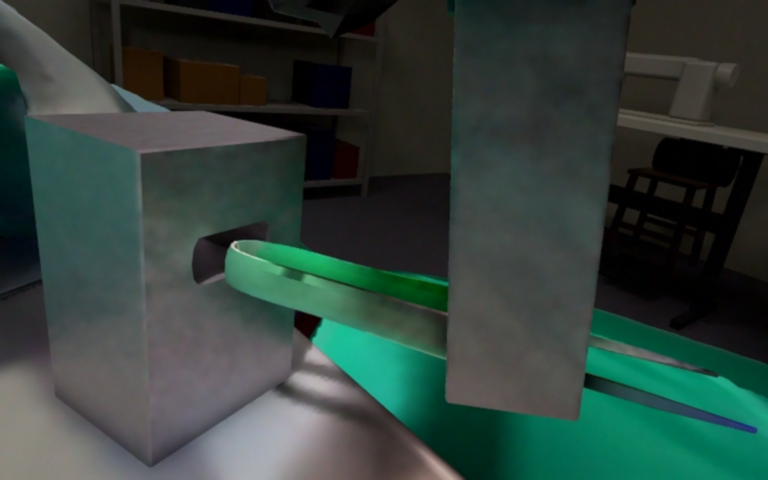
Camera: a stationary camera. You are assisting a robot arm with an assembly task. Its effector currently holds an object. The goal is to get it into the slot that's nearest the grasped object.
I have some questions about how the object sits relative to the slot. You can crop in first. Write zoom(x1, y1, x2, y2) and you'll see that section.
zoom(100, 90, 480, 470)
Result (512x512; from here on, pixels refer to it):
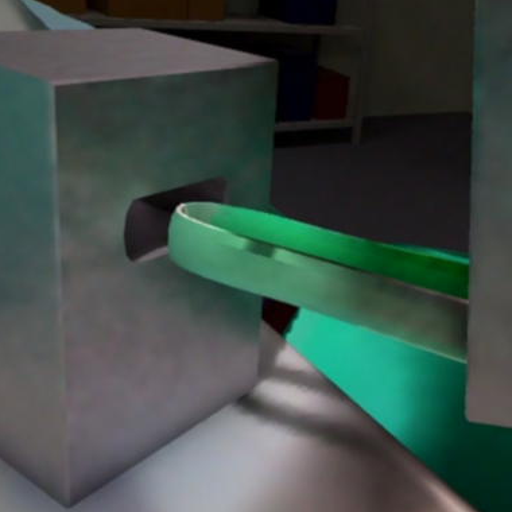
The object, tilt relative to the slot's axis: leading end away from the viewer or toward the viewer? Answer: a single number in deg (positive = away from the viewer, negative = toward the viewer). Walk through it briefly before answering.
If it were straight, the object would be seen about 47° from end-on
It's seen about 61° from end-on
Its rear end leans 61 - 47 = 14° away from the viewer, so its leading end points toward the viewer
=> -14
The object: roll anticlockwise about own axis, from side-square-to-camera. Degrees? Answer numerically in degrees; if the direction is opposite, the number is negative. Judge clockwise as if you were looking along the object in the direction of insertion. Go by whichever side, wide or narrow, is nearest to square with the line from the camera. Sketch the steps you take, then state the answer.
Across its leading end, its midline runs from (171, 248) to (177, 202)
Square to the camera, that would run from (166, 248) to (181, 202)
So it's rolled about 20° anticlockwise
=> +20
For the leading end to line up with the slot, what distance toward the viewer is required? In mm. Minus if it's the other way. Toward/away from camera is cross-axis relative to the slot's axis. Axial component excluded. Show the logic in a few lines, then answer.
Leading end at (174, 225), slot at (180, 218)
Gap along the axis ≈ 2.3 mm
Pushed straight in, it lands at (165, 222)
Its miss has a component of 11.7 px toward the viewer
Scale that way ≈ 3.72 px/mm
Offset = 11.7 / 3.72 = 3.1 mm
=> -3.1
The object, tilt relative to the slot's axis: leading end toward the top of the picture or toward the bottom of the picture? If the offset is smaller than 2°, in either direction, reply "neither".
down
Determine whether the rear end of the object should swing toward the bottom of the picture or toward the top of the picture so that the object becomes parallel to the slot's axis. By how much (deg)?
down, 6°
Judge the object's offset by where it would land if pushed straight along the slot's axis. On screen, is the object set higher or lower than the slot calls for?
lower
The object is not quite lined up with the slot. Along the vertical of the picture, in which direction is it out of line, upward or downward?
Downward
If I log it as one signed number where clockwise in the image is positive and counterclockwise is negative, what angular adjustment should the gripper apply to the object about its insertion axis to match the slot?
-8°
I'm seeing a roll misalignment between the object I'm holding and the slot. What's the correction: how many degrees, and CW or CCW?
8° CCW
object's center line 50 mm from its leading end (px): (431, 299)
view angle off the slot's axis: 47°
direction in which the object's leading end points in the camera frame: [-0.94, -0.24, 0.24]
